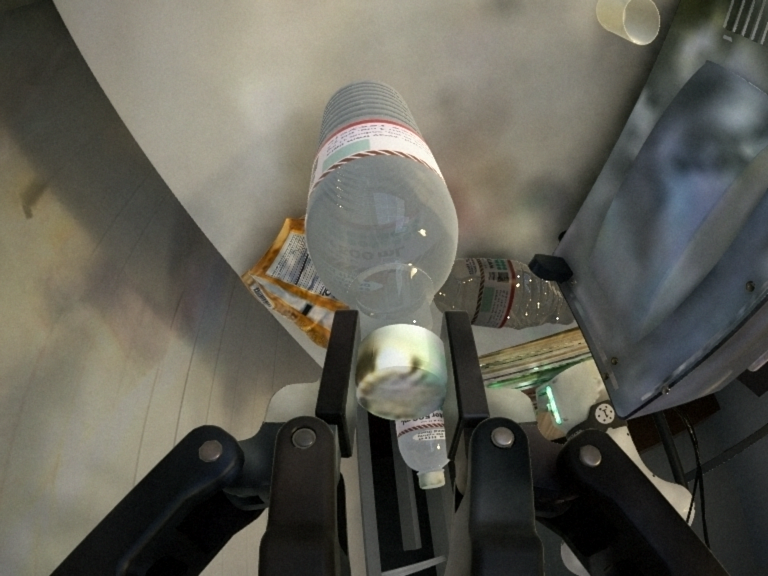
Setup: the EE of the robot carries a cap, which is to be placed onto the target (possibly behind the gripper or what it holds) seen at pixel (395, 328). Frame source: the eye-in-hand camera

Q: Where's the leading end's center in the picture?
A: (401, 358)

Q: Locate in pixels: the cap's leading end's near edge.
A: (398, 324)

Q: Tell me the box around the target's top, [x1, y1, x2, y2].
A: [357, 304, 432, 348]

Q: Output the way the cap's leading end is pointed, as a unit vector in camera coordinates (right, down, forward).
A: [0.04, -0.56, 0.82]

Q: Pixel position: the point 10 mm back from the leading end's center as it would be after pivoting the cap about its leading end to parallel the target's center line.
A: (406, 388)

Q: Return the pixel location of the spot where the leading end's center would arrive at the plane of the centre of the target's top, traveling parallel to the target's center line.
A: (397, 327)

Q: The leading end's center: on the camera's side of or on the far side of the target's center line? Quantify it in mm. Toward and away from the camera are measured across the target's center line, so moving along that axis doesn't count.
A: camera's side, 0.1 mm

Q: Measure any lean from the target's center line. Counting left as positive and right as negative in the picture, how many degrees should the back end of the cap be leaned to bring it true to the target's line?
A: -6°

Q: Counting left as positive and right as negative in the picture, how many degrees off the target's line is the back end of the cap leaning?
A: 6°

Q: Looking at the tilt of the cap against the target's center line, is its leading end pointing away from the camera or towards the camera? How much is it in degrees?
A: away, 14°

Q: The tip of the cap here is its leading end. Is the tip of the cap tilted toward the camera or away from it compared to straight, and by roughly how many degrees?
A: Away from the camera, 14°

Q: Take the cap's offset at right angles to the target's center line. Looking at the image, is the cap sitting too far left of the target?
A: No

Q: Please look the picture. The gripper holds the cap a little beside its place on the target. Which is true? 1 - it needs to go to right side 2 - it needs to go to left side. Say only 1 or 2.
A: 2
